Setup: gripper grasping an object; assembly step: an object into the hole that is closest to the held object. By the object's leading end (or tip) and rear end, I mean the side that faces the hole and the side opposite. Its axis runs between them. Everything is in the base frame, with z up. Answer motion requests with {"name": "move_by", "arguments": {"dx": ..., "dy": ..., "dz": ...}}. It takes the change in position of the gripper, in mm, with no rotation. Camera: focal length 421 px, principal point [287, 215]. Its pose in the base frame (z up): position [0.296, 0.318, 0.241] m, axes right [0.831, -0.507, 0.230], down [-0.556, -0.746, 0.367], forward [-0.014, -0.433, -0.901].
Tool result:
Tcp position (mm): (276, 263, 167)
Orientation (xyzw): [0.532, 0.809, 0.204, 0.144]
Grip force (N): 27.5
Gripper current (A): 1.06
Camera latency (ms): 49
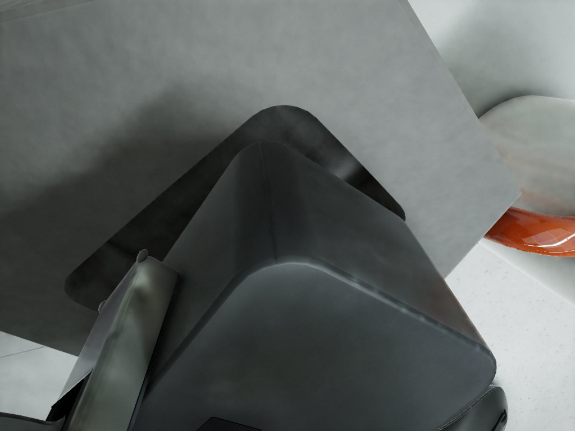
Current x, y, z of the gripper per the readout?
(276, 263, 167)
